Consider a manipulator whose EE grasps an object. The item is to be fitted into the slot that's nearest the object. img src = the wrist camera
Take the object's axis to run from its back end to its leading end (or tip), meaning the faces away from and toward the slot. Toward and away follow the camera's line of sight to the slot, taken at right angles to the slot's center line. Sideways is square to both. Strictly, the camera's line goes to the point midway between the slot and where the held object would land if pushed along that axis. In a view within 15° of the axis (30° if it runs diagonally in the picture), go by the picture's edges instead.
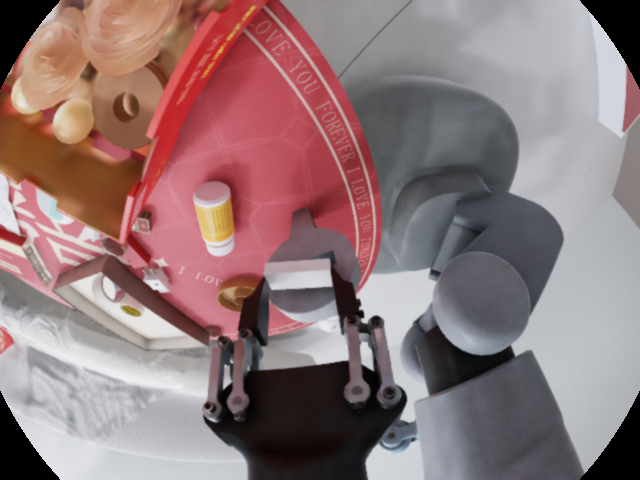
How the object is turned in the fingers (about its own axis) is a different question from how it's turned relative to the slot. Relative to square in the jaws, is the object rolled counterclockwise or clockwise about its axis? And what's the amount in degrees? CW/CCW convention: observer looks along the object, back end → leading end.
clockwise, 7°
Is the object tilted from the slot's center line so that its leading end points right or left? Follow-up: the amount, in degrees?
left, 14°
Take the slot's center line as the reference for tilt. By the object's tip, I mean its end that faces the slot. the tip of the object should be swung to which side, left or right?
right
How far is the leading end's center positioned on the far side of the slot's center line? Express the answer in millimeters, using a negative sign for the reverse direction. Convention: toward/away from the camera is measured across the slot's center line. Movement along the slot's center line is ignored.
-16.7
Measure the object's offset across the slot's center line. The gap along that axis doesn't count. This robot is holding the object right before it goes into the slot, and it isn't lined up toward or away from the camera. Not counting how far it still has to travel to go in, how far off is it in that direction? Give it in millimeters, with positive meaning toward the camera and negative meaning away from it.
+16.7 mm
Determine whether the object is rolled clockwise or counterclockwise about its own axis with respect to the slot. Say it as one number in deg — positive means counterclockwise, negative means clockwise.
-7
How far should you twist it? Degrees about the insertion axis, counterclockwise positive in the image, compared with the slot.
+7
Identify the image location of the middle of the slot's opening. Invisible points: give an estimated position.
x=305, y=266
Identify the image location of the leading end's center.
x=301, y=283
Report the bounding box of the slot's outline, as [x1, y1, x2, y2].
[278, 249, 336, 282]
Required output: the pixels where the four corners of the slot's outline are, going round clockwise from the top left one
x=278, y=268, x=333, y=249, x=336, y=263, x=278, y=282
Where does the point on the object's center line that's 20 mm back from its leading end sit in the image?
x=296, y=267
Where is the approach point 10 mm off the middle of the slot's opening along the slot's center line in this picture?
x=301, y=260
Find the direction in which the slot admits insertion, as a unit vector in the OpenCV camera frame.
[0.35, 0.60, 0.72]
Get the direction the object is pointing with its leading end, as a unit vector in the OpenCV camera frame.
[0.12, 0.69, 0.71]
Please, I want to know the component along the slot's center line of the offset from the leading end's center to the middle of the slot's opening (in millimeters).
6.5 mm
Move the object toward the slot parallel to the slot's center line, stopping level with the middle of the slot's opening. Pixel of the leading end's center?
x=305, y=286
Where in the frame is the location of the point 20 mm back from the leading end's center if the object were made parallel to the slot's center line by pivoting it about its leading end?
x=290, y=270
